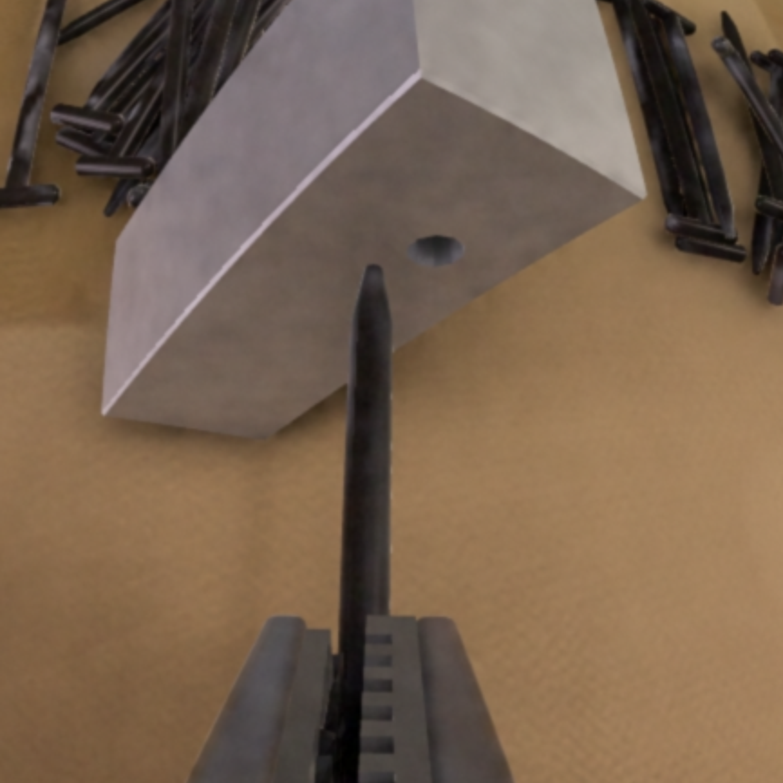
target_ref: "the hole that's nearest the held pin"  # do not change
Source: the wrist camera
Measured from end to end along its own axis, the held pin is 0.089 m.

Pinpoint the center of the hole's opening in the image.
[435, 251]
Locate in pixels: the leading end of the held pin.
[373, 266]
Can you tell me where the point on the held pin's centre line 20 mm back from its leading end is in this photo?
[369, 411]
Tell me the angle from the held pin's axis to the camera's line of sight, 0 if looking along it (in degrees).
50°
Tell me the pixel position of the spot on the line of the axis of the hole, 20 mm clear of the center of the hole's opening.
[447, 398]
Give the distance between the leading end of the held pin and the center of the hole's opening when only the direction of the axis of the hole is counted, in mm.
4 mm
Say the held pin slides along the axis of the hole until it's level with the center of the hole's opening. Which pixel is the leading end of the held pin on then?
[372, 240]
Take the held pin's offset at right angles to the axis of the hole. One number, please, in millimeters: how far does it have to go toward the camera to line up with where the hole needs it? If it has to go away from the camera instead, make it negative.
-3 mm
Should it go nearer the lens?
No
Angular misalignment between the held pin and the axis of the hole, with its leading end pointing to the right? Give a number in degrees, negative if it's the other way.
3
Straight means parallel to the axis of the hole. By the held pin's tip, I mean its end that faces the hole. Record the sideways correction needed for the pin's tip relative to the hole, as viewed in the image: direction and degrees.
Left, 3°
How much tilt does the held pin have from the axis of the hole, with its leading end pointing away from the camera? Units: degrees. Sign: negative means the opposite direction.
7
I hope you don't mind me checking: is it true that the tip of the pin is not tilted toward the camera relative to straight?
Yes
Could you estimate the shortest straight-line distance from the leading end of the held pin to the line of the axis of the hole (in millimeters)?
8 mm
